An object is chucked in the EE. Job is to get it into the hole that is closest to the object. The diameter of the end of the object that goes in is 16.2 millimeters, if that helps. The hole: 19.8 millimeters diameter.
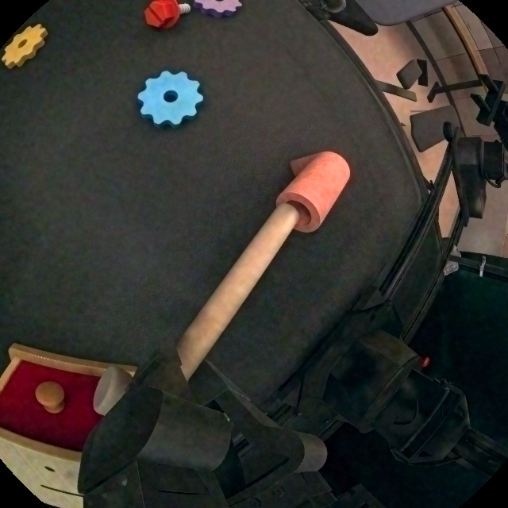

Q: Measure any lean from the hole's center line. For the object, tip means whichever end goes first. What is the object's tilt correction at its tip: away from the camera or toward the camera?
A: The tip needs 6° away from the camera.
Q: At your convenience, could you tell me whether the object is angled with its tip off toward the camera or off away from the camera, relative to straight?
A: Toward
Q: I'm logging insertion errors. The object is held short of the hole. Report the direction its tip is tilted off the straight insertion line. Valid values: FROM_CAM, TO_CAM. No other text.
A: TO_CAM
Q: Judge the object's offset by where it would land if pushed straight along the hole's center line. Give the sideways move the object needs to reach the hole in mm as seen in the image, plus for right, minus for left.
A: +4.9 mm
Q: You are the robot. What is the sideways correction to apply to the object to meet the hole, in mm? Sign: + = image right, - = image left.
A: +4.9 mm
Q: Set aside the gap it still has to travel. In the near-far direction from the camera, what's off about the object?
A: It's too far from the camera.
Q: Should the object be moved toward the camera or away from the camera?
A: toward the camera
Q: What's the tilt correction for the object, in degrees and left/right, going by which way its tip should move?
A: 4° right
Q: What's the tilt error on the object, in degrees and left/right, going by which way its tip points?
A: 4° left
